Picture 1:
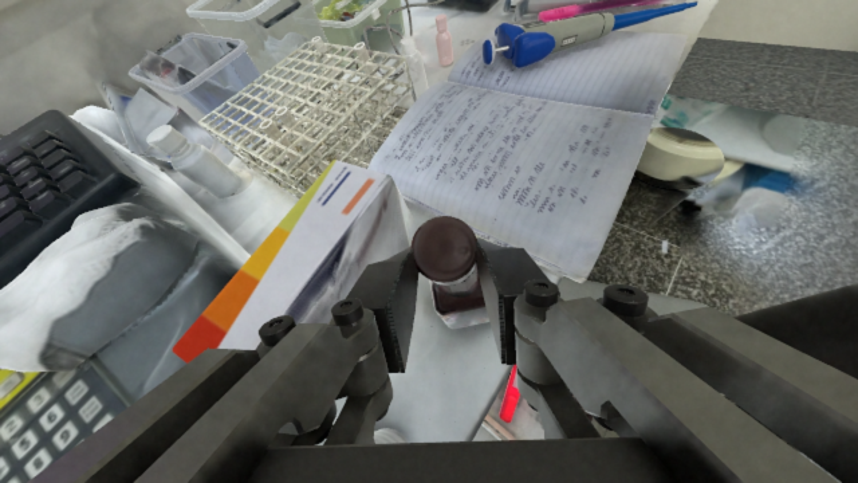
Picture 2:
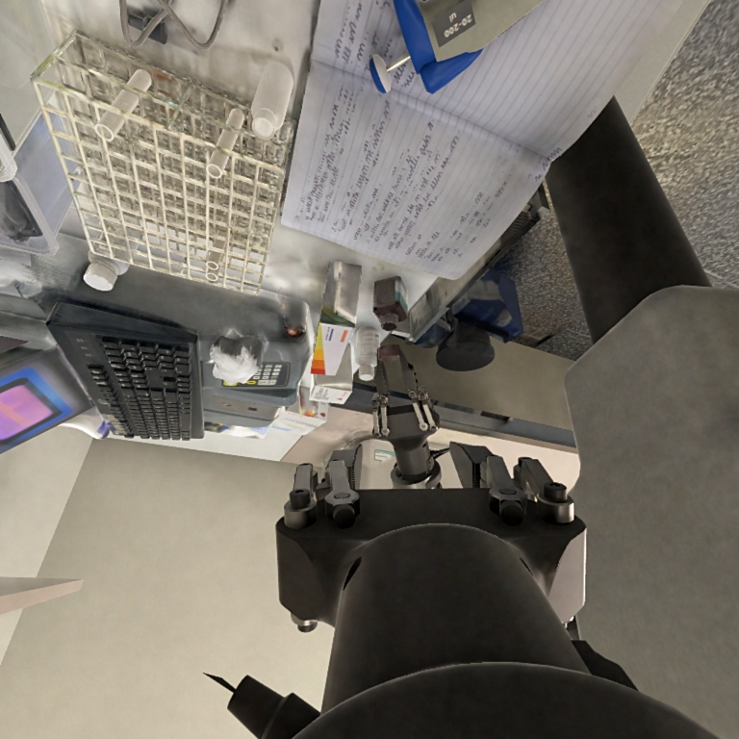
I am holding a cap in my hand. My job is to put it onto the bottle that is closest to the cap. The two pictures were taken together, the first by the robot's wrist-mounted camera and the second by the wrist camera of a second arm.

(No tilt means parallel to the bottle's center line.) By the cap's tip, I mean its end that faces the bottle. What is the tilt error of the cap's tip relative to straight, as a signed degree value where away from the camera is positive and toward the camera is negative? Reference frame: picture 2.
-13.2°
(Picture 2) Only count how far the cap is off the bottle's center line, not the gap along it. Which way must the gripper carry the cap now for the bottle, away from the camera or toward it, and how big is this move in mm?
Toward the camera, 6.3 mm.
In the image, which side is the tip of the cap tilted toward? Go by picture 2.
Left
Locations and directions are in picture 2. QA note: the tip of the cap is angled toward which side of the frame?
Left
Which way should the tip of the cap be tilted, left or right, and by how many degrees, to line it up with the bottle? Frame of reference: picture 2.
Right, 6.2 degrees
